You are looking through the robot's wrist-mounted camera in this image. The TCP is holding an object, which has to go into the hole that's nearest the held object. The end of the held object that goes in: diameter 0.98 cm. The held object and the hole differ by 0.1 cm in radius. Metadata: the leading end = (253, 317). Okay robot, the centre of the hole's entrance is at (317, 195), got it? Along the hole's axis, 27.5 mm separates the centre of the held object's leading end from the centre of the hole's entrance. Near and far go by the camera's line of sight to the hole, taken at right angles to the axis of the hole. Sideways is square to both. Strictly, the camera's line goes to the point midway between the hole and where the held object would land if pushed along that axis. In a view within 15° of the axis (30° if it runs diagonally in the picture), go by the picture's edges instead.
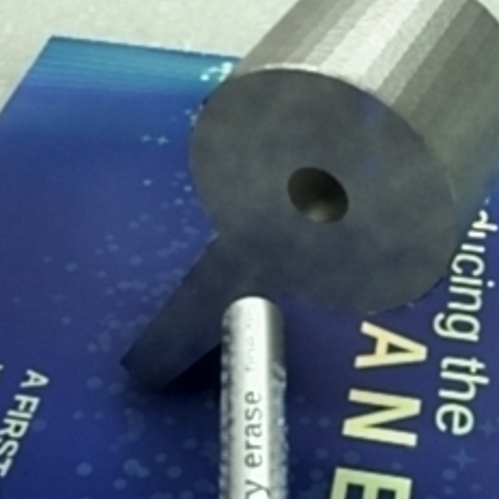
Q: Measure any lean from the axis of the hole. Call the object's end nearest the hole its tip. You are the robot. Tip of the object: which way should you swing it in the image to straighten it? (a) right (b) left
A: a

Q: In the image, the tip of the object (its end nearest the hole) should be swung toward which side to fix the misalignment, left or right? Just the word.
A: right

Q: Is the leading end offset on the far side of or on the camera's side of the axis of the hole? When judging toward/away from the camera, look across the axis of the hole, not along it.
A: far side

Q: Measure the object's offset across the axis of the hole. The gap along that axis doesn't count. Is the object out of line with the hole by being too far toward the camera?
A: No

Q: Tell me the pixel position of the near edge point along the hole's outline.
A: (331, 175)

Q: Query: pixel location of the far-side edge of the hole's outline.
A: (303, 214)

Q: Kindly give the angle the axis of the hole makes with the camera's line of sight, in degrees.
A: 44 deg

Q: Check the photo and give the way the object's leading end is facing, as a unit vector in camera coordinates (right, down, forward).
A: [-0.02, -0.50, 0.87]

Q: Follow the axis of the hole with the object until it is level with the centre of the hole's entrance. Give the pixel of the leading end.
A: (322, 219)

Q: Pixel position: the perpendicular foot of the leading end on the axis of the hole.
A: (247, 291)

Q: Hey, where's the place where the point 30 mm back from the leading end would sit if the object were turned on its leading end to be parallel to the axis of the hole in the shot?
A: (159, 451)
